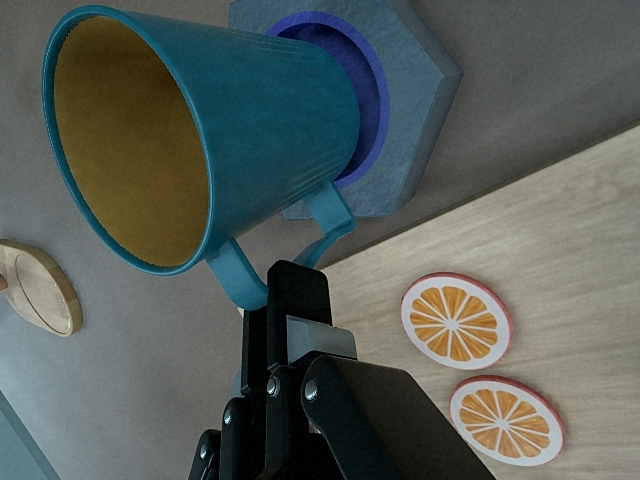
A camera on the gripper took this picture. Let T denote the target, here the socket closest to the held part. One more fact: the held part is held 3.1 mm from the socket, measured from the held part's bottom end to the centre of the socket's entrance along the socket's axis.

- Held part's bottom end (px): (299, 118)
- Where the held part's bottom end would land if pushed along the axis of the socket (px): (302, 117)
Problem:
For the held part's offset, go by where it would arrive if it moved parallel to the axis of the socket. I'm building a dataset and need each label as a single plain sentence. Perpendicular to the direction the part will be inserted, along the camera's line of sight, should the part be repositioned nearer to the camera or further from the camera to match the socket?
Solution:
It should be repositioned nearer to the camera.
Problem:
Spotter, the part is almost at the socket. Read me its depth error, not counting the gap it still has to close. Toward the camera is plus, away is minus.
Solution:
-5 mm
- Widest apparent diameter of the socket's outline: 161 px
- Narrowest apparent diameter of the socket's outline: 128 px
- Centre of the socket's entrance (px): (309, 109)
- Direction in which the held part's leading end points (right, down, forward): [0.53, -0.35, 0.77]
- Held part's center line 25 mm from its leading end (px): (267, 125)
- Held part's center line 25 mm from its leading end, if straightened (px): (267, 126)
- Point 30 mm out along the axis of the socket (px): (272, 117)
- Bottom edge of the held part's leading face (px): (314, 185)
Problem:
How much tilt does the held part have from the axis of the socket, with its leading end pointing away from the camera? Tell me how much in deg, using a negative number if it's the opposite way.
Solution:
-0.4
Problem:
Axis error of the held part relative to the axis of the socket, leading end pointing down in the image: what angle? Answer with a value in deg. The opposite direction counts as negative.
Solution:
+1.3
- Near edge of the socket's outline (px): (378, 92)
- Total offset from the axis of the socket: 6 mm
